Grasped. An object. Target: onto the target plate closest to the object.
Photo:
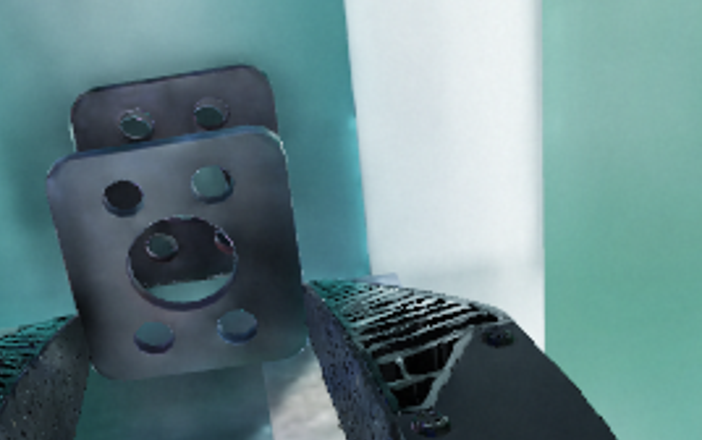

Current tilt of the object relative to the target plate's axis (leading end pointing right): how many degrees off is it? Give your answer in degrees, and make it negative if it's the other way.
0

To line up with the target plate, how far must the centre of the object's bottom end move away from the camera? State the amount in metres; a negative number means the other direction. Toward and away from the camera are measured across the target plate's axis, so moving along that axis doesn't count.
-0.0031

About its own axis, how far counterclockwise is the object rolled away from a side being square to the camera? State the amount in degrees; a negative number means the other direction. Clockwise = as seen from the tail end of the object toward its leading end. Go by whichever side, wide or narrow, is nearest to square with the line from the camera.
9

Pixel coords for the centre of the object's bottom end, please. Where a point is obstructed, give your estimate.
[182, 257]

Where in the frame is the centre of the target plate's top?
[185, 184]

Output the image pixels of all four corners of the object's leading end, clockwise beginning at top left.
[39, 158], [280, 120], [311, 348], [96, 377]

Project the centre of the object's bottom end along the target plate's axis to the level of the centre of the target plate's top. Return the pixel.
[181, 194]
